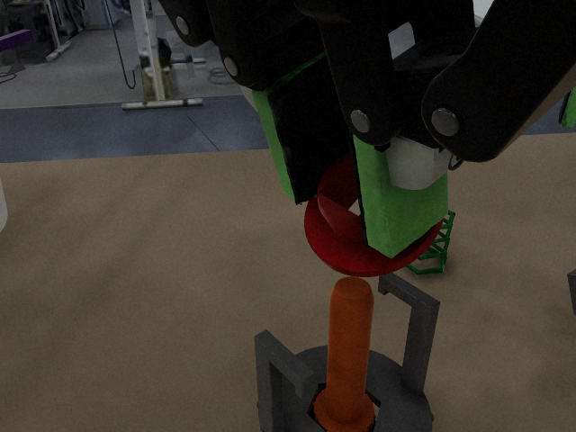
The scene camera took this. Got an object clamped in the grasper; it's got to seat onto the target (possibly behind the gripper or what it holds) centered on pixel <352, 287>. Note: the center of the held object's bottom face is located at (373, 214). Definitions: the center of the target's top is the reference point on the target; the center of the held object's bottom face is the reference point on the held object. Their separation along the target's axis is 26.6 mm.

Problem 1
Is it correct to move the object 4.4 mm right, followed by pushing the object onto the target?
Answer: No. That move goes the wrong way. Tilt the object's top 19.8 deg right and 27.3 deg away from the camera, pivoting on its leading end. Shift the object 4.4 mm left. Then push it straight on.
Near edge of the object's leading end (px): (381, 276)
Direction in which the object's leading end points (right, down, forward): [0.42, 0.51, 0.75]
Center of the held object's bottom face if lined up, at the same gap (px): (357, 214)
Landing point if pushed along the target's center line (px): (366, 286)
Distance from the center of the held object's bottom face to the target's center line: 4.6 mm
